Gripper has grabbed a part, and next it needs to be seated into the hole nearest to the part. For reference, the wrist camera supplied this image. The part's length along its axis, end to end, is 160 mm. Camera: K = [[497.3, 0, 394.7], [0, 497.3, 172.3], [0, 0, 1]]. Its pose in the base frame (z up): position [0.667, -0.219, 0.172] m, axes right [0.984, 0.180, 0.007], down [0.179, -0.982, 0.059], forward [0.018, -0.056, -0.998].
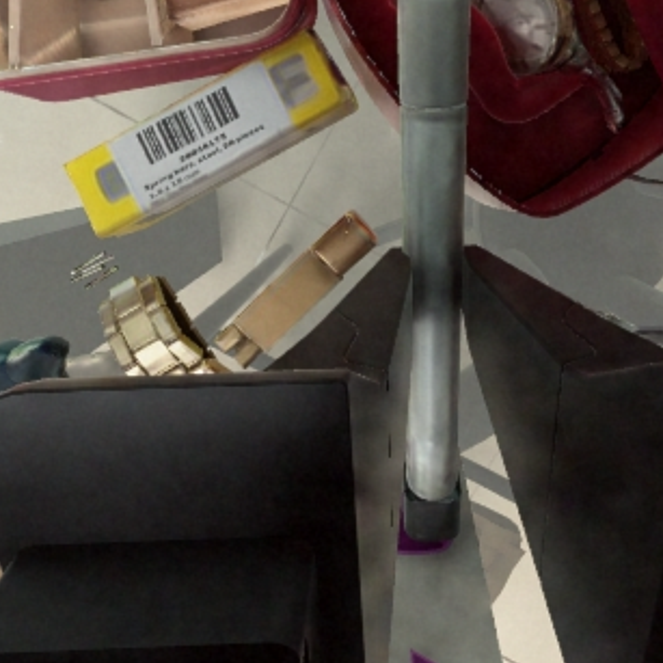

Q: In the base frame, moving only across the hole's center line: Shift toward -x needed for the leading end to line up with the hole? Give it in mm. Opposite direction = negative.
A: 3.5
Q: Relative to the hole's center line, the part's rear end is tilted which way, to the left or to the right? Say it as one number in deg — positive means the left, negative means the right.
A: -1
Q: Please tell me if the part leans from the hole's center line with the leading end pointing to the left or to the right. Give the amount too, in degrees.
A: Left, 1°
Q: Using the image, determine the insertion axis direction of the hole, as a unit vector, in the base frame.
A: [0.22, -0.93, -0.29]
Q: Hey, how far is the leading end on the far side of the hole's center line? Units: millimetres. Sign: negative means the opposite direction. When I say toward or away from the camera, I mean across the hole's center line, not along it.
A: -0.4
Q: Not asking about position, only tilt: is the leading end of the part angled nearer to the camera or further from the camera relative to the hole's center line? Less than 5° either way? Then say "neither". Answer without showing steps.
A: neither
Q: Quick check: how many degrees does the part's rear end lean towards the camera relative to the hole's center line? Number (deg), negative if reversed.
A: -1
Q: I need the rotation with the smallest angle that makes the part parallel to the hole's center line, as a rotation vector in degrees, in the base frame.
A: [1, 0, 1]
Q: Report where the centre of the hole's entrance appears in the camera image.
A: [418, 520]
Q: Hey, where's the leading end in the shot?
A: [431, 517]
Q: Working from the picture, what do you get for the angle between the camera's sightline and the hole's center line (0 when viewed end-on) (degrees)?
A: 35°
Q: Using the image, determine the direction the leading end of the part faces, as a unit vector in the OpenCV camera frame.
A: [0.02, 0.94, 0.33]
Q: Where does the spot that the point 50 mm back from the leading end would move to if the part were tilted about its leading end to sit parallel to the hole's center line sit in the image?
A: [427, 363]
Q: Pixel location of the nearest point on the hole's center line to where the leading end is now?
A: [417, 516]
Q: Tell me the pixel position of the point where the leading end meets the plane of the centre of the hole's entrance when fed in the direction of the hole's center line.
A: [431, 522]
